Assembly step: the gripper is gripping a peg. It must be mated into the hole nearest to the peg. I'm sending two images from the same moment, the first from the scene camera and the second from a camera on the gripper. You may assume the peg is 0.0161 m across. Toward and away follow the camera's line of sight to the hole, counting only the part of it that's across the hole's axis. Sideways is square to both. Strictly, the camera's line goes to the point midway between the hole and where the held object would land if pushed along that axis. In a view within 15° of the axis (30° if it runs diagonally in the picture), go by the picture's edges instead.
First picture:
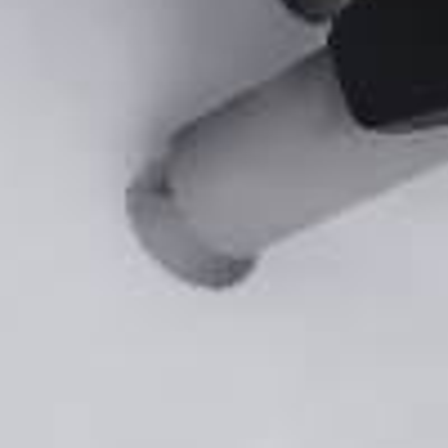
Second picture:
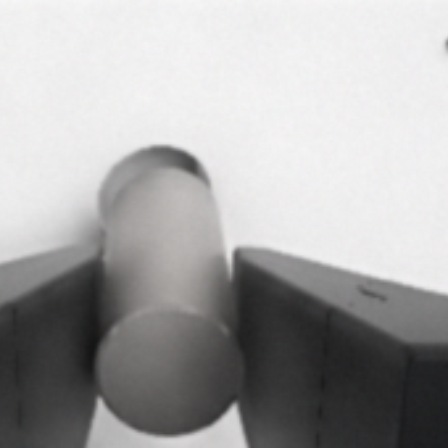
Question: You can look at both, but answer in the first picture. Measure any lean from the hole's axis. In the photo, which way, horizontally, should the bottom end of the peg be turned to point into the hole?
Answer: Right
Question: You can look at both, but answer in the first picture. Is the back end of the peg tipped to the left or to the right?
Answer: right
